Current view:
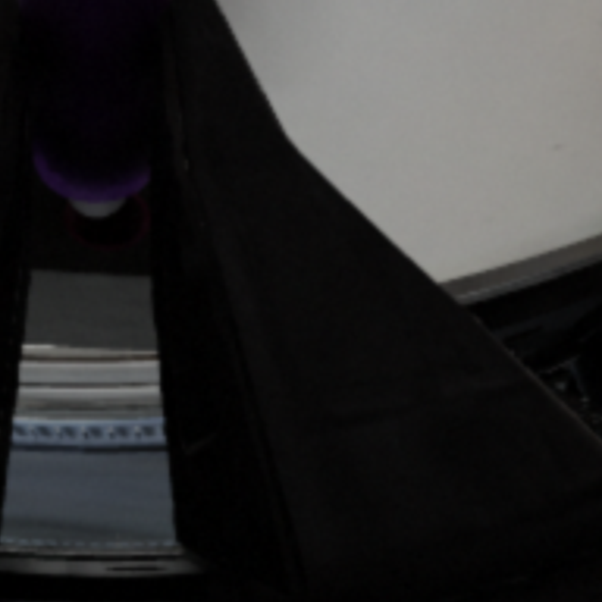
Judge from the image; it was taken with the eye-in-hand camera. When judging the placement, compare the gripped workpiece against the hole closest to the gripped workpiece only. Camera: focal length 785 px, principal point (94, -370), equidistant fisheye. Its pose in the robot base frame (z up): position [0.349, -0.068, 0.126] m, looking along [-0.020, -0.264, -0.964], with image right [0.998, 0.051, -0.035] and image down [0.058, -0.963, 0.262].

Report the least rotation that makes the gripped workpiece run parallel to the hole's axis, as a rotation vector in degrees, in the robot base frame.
[-1, 0, -3]

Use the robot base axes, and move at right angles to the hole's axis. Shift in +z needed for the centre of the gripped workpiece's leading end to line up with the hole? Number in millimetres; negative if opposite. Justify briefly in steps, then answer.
Move right ≈ 1.8 mm, along [1.00, 0.00, 0.06]
Move away from the camera ≈ 0.2 mm, along [0.06, 0.00, -1.00]
z: 1.8 × 0.06 + 0.2 × -1.0 = -0.1 mm
So: -0.1

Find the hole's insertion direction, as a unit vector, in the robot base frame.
[0.00, -1.00, 0.00]

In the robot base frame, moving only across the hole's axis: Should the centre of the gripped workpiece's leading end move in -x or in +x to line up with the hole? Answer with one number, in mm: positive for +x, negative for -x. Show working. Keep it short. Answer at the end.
Move right ≈ 1.8 mm, along [1.00, 0.00, 0.06]
Move away from the camera ≈ 0.2 mm, along [0.06, 0.00, -1.00]
x: 1.8 × 1.0 + 0.2 × 0.06 = 1.8 mm
So: 1.8

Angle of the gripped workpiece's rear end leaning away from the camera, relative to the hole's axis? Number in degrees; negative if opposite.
-1

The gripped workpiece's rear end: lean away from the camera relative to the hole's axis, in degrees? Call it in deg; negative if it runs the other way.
-1

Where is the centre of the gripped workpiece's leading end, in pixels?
(97, 202)

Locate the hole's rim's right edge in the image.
(144, 219)

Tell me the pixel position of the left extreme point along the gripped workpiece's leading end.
(73, 200)

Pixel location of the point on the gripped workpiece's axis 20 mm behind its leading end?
(96, 130)

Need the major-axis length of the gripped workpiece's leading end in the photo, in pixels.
49

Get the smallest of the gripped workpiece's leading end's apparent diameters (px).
38

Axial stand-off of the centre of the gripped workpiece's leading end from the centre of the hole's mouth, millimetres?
4.6 mm

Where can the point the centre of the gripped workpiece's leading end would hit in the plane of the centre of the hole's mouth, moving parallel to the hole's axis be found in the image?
(95, 216)

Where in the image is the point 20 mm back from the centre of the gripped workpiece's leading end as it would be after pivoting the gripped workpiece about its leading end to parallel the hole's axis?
(105, 128)
